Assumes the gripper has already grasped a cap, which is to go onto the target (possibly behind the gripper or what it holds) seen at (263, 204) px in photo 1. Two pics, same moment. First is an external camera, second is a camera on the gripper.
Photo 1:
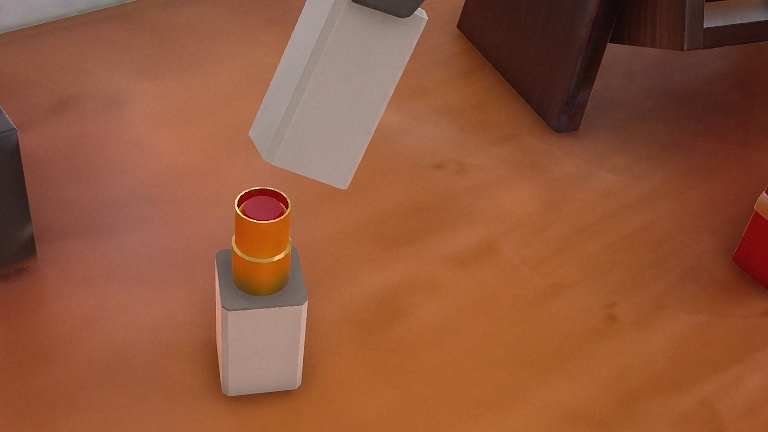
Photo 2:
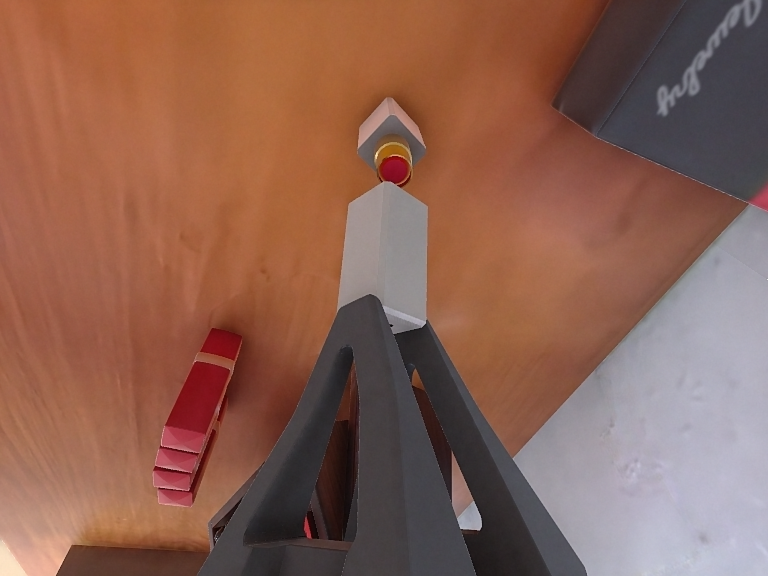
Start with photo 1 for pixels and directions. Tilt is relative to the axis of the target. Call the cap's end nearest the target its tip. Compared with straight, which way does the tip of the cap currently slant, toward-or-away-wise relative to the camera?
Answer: Toward the camera
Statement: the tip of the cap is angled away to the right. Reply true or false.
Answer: false
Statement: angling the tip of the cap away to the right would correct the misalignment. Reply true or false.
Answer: true
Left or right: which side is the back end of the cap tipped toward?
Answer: Right
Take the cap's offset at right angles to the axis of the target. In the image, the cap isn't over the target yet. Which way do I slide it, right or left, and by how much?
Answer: Left, 7.5 mm
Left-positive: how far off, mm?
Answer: -7.5 mm
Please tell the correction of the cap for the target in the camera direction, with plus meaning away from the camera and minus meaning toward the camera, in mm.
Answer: -5.8 mm
